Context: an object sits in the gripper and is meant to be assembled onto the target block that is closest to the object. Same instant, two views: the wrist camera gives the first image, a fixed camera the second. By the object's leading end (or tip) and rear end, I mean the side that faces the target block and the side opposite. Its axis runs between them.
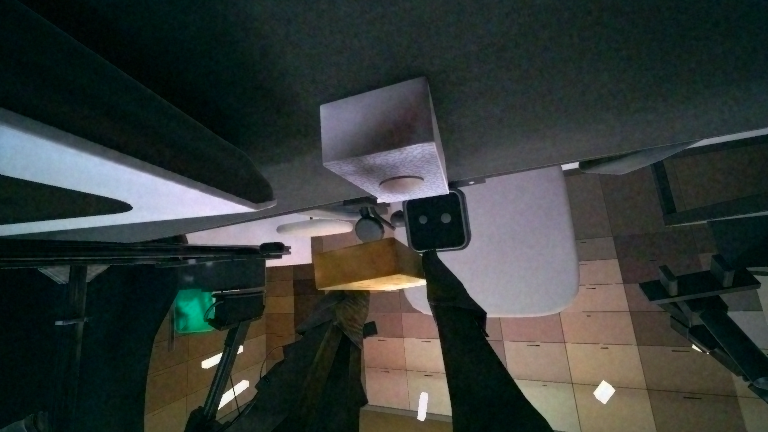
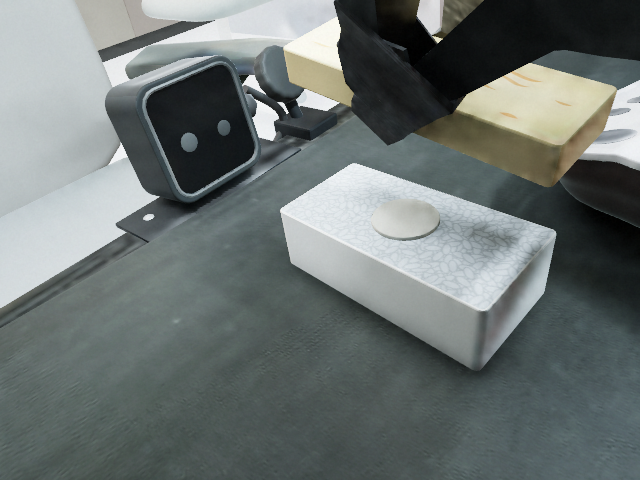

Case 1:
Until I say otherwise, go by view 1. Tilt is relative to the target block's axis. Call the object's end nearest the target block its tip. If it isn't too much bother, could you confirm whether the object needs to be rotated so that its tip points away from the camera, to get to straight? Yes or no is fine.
No

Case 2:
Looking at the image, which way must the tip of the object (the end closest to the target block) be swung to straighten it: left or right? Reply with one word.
right

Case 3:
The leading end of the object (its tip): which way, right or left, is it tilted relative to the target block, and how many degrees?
Left, 4°

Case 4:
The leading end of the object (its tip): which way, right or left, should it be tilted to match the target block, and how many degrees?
Right, 4°

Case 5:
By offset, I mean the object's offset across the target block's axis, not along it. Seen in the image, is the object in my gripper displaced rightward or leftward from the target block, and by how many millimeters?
Leftward, 8.1 mm

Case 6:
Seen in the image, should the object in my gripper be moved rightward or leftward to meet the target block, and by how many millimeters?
Rightward, 8.1 mm

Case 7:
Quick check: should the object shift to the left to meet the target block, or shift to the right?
It should shift to the right.
